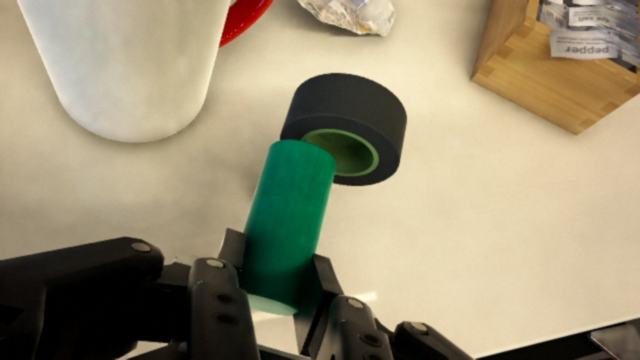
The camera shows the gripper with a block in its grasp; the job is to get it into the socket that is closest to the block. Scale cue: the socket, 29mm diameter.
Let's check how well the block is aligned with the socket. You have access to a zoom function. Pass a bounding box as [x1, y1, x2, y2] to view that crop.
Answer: [180, 60, 480, 360]
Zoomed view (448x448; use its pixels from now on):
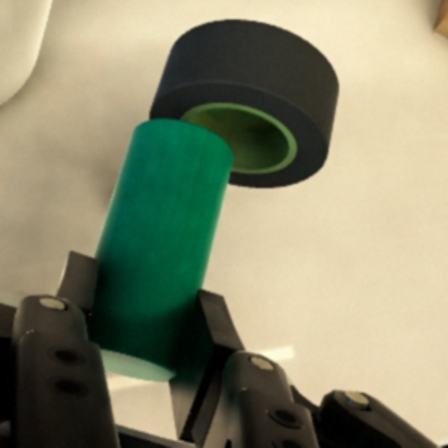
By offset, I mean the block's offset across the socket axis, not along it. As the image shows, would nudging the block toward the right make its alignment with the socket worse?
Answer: No
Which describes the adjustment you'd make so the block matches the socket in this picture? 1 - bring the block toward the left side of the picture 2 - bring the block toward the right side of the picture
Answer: 2
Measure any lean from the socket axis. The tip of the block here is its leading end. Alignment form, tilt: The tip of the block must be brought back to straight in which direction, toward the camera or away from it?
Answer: The tip must be brought back 4° away from the camera.
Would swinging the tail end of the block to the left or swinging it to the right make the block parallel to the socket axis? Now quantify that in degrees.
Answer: 1 degree left
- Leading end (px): [183, 145]
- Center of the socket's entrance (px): [236, 140]
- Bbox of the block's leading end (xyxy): [132, 116, 234, 171]
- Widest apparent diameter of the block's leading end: 104 px
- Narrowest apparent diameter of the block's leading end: 49 px
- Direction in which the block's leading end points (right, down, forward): [0.22, -0.87, 0.44]
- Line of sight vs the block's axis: 62 degrees
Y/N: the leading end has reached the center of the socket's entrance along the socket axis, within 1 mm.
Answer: No
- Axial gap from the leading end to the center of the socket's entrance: 5.2 mm
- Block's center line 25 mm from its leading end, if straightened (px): [159, 225]
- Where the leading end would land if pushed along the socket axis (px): [187, 130]
